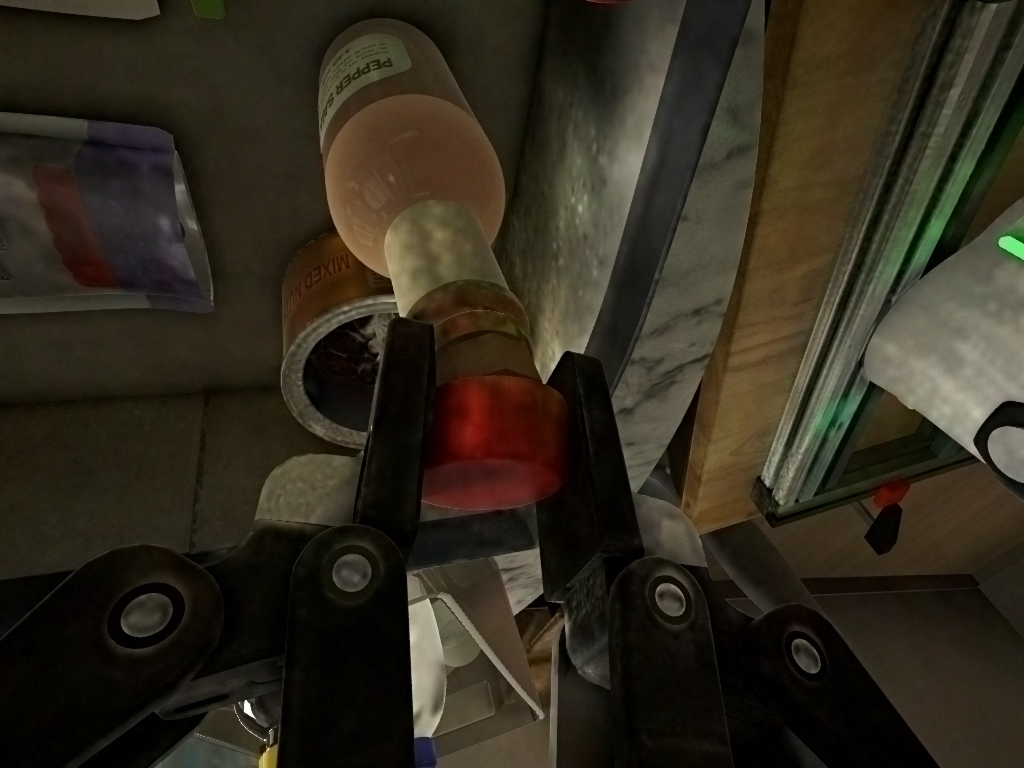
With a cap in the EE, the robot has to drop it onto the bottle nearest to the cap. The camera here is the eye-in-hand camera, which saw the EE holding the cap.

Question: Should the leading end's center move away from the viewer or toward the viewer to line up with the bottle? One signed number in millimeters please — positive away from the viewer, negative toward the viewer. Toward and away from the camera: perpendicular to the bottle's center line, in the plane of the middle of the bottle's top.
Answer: 6.1
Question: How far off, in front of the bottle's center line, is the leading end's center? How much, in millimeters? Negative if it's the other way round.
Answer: 6.1
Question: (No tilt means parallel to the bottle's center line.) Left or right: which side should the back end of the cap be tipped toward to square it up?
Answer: Right
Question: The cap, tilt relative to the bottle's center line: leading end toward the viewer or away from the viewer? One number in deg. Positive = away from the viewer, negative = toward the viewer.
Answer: -11
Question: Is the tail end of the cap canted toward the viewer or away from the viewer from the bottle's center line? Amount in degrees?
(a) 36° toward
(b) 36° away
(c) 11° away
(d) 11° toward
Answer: c
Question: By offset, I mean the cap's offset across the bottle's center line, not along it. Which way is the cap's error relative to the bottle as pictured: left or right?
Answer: Left
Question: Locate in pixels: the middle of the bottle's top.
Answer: (493, 411)
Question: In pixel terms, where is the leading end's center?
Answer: (489, 412)
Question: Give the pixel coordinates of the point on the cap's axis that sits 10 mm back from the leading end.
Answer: (490, 467)
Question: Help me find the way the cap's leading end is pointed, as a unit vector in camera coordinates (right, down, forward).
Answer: [-0.03, -0.85, 0.52]
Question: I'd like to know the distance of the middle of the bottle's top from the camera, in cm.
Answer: 10.6 cm
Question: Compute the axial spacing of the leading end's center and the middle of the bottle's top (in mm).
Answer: 5.1 mm
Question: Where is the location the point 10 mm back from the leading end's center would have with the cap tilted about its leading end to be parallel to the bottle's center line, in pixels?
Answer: (504, 458)
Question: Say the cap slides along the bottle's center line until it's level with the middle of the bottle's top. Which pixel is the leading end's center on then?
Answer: (482, 391)
